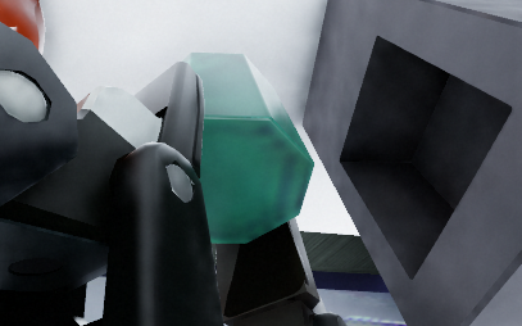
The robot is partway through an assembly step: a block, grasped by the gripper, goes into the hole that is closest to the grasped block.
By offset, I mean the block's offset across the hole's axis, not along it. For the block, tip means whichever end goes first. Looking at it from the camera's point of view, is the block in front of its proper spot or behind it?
behind

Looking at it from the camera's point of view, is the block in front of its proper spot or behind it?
behind

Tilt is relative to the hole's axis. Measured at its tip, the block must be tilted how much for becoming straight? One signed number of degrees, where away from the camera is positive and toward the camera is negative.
-3°

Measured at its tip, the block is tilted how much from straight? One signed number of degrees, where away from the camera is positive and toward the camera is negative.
+3°
